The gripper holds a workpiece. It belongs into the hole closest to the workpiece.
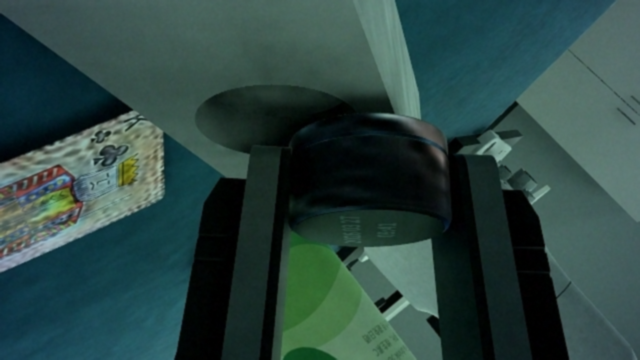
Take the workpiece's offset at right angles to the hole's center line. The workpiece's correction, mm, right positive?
-16 mm
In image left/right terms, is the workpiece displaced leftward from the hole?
No
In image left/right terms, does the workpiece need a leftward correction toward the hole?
Yes
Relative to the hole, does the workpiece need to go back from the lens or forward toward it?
Forward toward the lens, 1 mm.
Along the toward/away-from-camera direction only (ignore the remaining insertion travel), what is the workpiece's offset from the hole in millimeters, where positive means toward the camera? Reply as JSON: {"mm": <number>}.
{"mm": -1}
